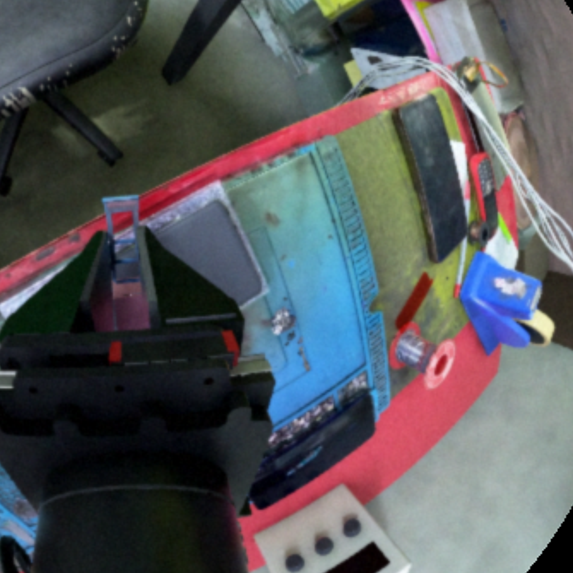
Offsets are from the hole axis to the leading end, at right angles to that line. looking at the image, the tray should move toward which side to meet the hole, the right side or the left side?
the right side
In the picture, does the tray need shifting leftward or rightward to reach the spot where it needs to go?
It needs shifting rightward.
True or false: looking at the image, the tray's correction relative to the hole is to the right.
True
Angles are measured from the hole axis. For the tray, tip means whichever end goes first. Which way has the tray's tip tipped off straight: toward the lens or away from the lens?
Away from the lens, by 9.0°.
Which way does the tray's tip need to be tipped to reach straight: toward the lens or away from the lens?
Toward the lens, by 9.0°.
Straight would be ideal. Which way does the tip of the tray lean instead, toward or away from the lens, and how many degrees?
Away from the lens, 9.0°
